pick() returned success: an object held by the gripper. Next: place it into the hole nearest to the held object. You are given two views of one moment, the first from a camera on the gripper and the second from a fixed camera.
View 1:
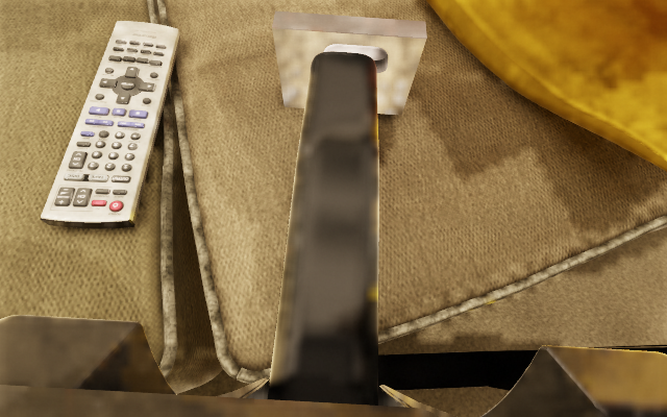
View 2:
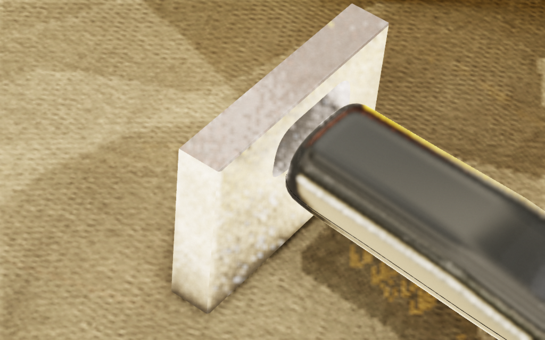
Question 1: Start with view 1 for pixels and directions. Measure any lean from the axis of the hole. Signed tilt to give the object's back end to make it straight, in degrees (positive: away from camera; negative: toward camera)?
-4°
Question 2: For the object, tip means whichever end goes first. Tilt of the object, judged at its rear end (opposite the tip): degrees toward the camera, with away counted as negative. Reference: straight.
-4°
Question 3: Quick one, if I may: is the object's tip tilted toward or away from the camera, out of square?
Toward
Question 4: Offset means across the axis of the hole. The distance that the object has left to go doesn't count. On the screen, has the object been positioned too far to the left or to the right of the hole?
It has been positioned too far to the left.
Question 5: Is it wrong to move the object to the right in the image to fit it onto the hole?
No
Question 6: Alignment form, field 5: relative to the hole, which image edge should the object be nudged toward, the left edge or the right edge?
Right edge
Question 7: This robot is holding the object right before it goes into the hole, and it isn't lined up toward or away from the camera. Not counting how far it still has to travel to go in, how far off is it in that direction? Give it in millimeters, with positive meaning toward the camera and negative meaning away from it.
+3 mm
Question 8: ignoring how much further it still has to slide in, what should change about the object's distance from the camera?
make it farther
